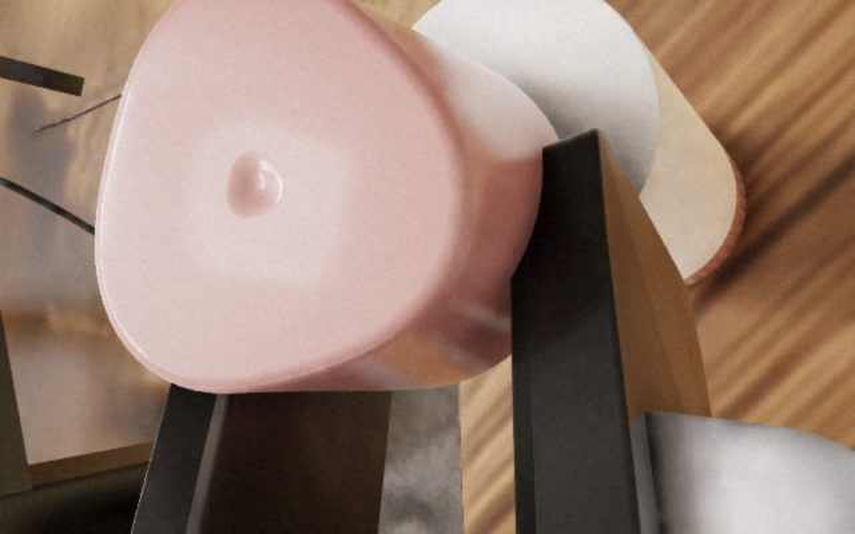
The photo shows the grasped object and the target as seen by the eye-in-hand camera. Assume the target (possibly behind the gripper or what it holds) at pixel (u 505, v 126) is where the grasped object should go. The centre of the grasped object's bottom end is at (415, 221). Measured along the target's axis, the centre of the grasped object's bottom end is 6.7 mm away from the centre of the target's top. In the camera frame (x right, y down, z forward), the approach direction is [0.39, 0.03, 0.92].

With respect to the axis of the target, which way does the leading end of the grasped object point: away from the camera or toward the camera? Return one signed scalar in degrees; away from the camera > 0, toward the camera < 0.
-1
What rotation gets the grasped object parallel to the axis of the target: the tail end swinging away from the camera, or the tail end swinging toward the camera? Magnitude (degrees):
Toward, 1 deg
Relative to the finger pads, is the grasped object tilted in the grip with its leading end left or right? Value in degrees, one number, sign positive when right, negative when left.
-2
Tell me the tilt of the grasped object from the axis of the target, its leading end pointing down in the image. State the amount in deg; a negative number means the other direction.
+1
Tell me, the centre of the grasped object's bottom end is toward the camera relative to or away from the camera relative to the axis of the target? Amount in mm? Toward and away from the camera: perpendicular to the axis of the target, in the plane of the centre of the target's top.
Away, 2 mm
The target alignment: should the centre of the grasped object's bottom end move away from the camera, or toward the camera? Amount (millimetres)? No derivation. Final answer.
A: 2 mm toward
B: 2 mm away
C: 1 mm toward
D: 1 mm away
A
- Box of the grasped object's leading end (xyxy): [273, 57, 577, 388]
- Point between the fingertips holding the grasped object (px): (447, 279)
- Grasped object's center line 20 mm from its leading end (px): (291, 193)
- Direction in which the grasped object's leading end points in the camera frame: [0.39, 0.05, 0.92]
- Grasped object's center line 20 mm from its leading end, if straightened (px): (293, 198)
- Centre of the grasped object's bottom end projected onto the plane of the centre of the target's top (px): (445, 227)
